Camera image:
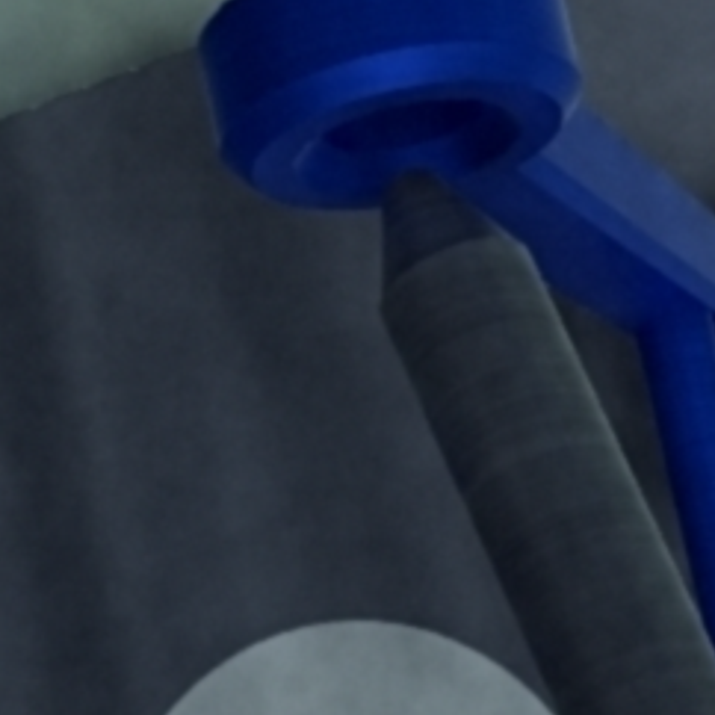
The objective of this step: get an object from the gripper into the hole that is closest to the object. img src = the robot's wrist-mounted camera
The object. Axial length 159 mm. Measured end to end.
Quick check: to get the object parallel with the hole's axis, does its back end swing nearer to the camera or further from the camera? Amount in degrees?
10° further
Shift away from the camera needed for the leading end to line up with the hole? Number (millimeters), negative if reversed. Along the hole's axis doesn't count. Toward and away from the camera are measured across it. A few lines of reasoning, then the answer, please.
Leading end at [407, 181], hole at [408, 148]
Gap along the axis ≈ 3.0 mm
Pushed straight in, it lands at [398, 143]
Its miss has a component of 7.5 px nearer to the camera
Scale that way ≈ 4.81 px/mm
Offset = 7.5 / 4.81 = 1.6 mm
Final answer: 1.6
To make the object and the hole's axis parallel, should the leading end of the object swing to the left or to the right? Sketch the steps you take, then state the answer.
Leading end at [407, 181]
30 mm back along its center line: [564, 525]
If it were straight, that would be at [494, 567]
The difference has a component of 76.0 px to the right
At about 13.67 px/mm, that's 76.0 / 13.67 = 5.6 mm
Its back end leans asin(5.6 / 30) = 11° that way, so its leading end points to the left
Final answer: right
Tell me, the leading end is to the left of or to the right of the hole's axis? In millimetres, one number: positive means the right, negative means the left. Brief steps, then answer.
Leading end at [407, 181], hole at [408, 148]
Gap along the axis ≈ 3.0 mm
Pushed straight in, it lands at [398, 143]
Its miss has a component of 8.3 px to the left
Scale that way ≈ 13.28 px/mm
Offset = 8.3 / 13.28 = 0.6 mm
Final answer: -0.6
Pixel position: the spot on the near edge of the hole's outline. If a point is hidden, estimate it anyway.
[399, 108]
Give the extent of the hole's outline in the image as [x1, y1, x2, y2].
[300, 102, 513, 191]
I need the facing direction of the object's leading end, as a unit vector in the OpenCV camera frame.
[-0.40, -0.89, 0.23]
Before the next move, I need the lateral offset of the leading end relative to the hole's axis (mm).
1.7
